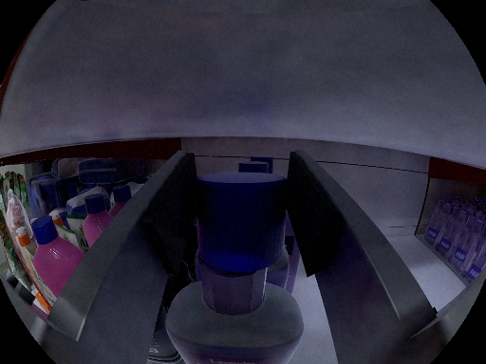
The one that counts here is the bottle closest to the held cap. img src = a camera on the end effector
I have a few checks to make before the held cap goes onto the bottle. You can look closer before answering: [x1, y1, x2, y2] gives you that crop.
[180, 160, 340, 320]
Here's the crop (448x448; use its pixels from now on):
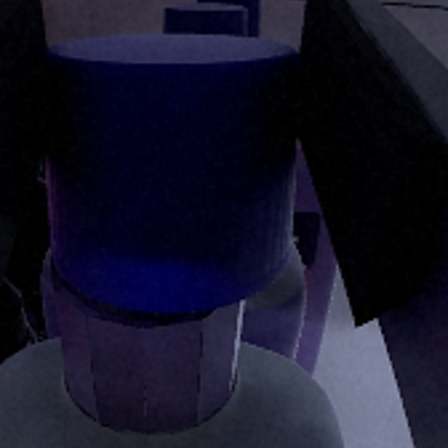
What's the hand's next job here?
Tilt the held cap's back end 5° to the near side, pivoting on its leading end. Shift the held cap 0.004 m left. Then slide it straight on.
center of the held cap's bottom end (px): [171, 243]
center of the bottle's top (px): [147, 261]
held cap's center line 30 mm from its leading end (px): [170, 65]
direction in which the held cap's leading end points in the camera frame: [0.00, 0.99, 0.15]
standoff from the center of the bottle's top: 0.003 m
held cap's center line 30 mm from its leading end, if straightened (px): [173, 68]
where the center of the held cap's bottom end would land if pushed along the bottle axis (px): [170, 259]
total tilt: 5°
